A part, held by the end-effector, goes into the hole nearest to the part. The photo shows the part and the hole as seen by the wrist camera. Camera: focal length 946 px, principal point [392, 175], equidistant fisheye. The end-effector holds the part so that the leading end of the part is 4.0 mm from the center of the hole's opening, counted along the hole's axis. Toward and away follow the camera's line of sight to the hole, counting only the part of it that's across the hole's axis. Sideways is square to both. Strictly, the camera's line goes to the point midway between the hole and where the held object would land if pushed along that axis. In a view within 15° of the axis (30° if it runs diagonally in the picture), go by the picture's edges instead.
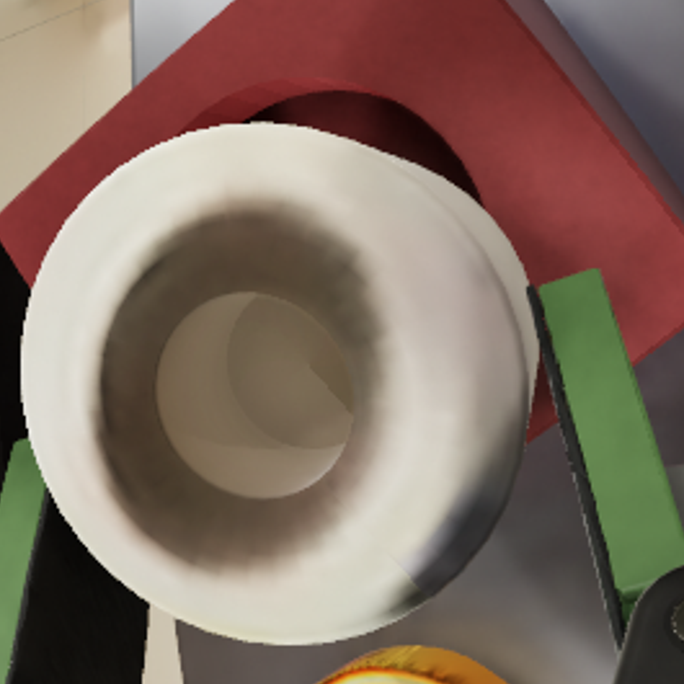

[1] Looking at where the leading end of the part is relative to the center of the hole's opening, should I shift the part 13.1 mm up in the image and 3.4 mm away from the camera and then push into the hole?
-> Yes. It's already straight, so go ahead.
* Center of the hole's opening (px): [301, 270]
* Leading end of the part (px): [348, 341]
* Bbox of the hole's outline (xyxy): [128, 77, 494, 457]
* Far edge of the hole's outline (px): [144, 341]
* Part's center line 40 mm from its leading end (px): [269, 387]
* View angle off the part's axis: 15 degrees
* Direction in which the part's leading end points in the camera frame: [0.18, 0.04, 0.98]
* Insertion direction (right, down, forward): [0.19, 0.02, 0.98]
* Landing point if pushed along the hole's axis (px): [354, 338]
